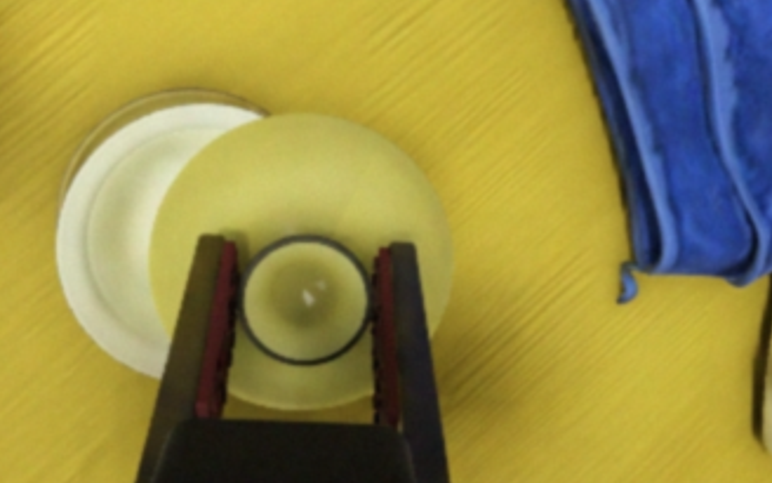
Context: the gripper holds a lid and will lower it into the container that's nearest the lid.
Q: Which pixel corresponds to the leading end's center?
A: [302, 266]

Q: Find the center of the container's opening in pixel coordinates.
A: [209, 249]

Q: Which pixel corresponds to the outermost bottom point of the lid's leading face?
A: [303, 407]

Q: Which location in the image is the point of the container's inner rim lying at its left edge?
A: [61, 257]

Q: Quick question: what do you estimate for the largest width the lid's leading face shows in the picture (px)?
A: 303

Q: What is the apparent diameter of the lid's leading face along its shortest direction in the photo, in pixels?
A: 293

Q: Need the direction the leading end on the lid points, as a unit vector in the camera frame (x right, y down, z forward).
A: [-0.05, -0.20, 0.98]

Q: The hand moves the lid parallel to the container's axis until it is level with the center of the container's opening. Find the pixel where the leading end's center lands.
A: [265, 226]

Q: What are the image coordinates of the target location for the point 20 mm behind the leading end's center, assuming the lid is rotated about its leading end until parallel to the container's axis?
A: [322, 289]

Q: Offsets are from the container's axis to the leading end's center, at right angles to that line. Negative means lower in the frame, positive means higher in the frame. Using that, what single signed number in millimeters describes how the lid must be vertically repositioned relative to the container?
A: -6 mm

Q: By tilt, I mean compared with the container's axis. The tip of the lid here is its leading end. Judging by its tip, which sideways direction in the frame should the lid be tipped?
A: Left

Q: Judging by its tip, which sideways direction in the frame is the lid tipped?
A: Right

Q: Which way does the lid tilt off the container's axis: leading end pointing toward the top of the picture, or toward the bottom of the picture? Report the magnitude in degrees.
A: 1° down

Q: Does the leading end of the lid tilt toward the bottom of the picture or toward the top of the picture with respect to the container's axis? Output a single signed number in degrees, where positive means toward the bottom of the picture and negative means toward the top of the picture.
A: +1

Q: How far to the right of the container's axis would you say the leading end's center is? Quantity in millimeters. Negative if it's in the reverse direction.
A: +18

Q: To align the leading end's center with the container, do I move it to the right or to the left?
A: left
